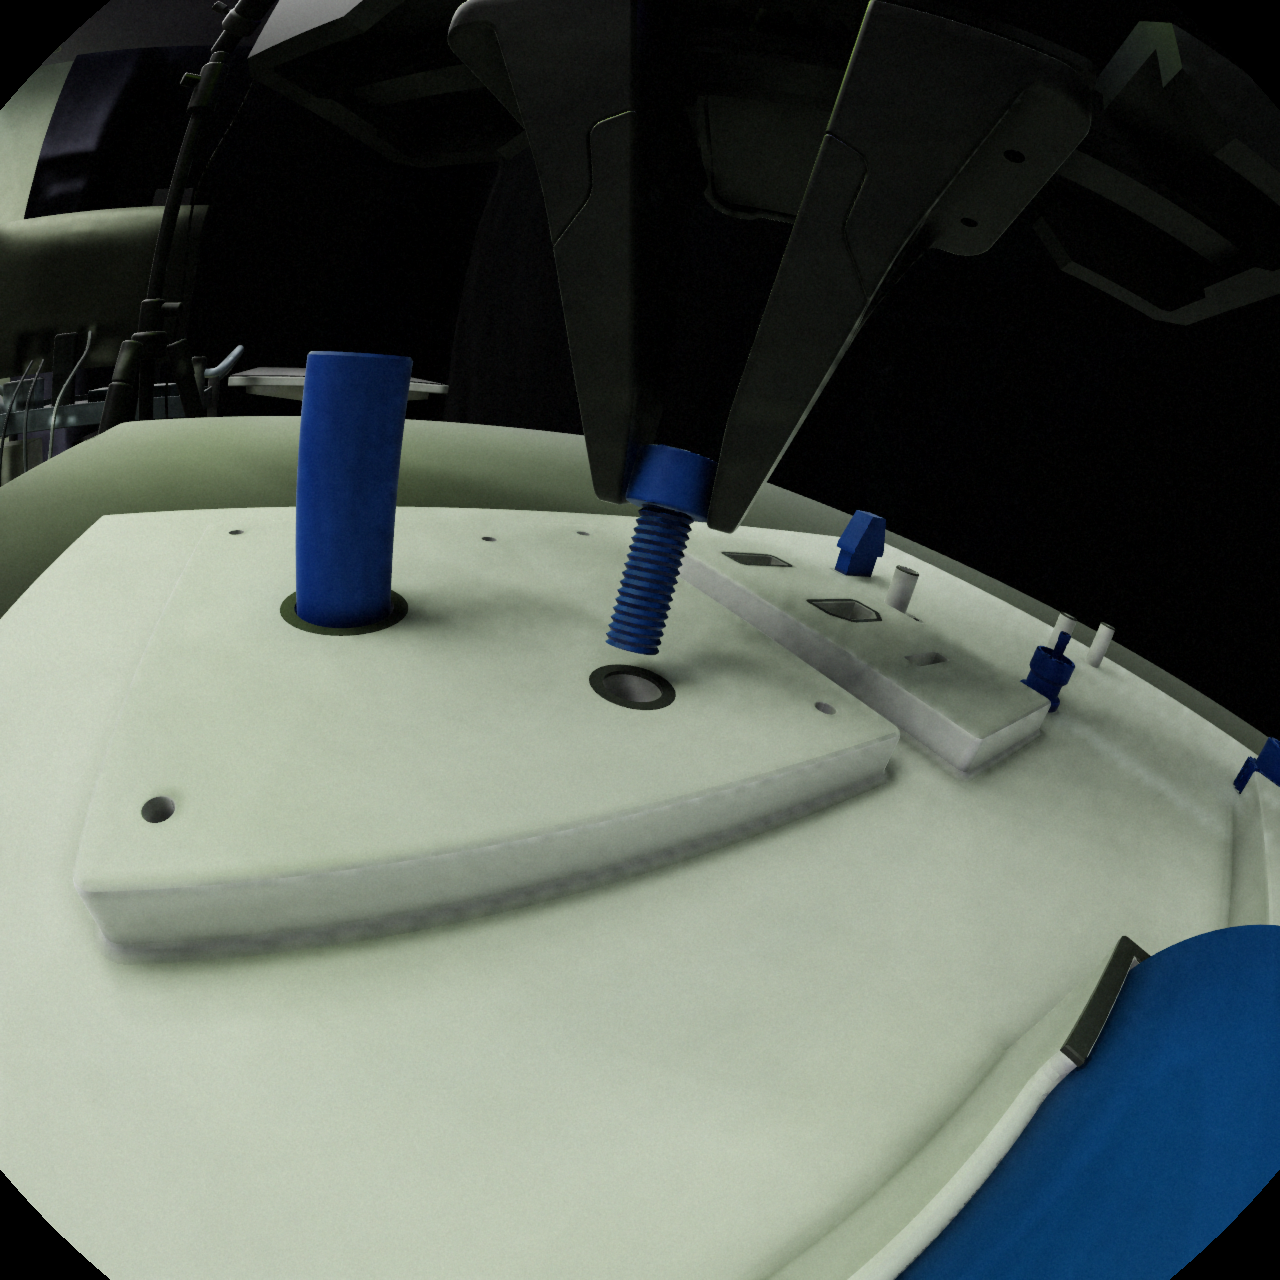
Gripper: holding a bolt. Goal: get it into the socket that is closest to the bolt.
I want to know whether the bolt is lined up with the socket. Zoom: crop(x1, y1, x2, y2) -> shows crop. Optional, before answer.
crop(420, 400, 790, 770)
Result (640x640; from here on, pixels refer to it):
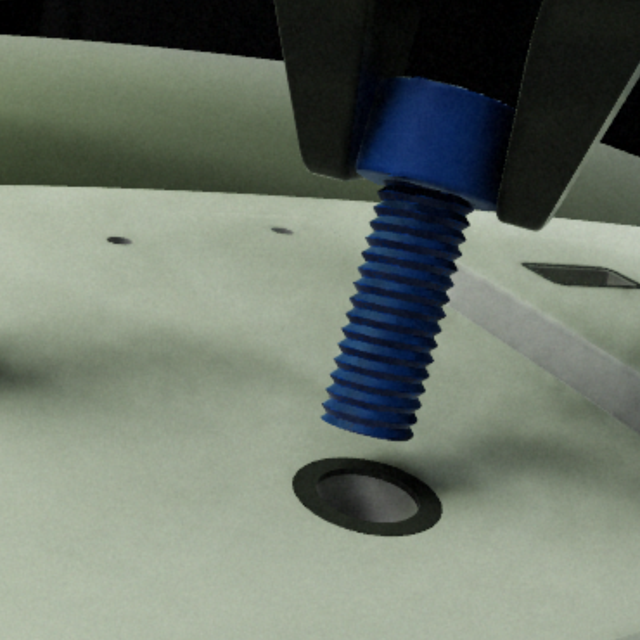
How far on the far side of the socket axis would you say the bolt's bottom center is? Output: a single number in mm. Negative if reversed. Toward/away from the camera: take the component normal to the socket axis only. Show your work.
Bottom at (365, 428), socket at (367, 494)
Gap along the axis ≈ 4.8 mm
Pushed straight in, it lands at (354, 477)
Its miss has a component of 13.4 px to the far side
Scale that way ≈ 5.54 px/mm
Offset = 13.4 / 5.54 = 2.4 mm
So: 2.4
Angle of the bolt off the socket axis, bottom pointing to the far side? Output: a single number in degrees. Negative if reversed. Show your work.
If it were straight, the bolt would be seen about 65° from end-on
It's seen about 81° from end-on
Its top leans 81 - 65 = 16° to the far side, so its bottom points to the near side
So: -16
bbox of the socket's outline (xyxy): [315, 468, 419, 522]
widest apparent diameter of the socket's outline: 106 px
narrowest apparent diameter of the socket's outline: 50 px
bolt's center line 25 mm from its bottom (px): (442, 137)
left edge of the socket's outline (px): (315, 482)
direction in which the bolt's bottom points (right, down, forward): [-0.25, 0.96, 0.13]
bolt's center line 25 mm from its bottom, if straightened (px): (431, 133)
